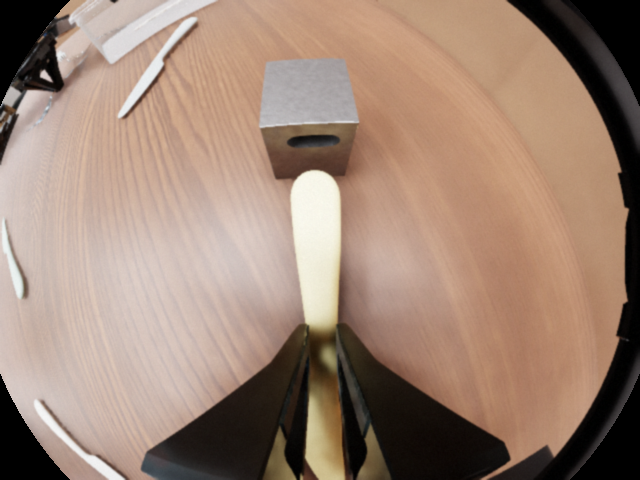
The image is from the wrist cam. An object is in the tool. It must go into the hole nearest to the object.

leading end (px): (314, 171)
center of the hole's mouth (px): (313, 141)
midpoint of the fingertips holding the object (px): (322, 335)
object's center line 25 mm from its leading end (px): (316, 222)
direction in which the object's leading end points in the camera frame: [-0.06, -0.98, 0.16]
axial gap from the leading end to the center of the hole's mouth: 8.2 mm
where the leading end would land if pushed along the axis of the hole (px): (313, 156)
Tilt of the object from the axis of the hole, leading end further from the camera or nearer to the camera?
nearer
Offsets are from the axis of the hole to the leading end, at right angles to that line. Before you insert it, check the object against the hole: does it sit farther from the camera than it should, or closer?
Farther
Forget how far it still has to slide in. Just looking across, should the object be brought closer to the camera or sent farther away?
closer
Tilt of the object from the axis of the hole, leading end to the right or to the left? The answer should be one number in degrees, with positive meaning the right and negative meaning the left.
1
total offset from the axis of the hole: 12.9 mm
